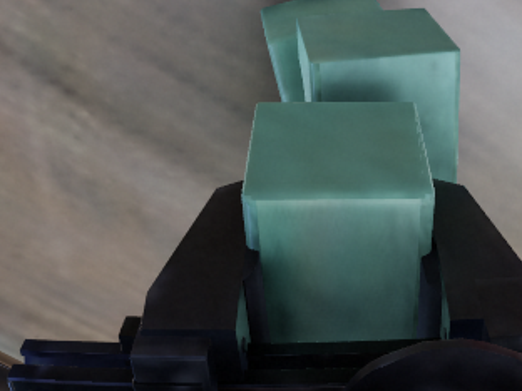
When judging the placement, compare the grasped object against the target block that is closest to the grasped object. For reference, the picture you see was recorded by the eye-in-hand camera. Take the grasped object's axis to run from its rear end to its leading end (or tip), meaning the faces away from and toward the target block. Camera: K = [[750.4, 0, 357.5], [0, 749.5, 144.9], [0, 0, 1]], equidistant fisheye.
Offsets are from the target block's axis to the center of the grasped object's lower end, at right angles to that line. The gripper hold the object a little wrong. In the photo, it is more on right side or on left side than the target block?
Left side
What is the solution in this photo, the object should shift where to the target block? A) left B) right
B
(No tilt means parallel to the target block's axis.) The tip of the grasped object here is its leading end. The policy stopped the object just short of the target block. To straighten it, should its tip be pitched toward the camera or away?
Its tip should be pitched away from the camera.
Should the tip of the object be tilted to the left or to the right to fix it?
The tip should be tilted to the left.
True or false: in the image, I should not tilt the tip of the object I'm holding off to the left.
False
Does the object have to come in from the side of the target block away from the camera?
Yes
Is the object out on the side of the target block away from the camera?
Yes
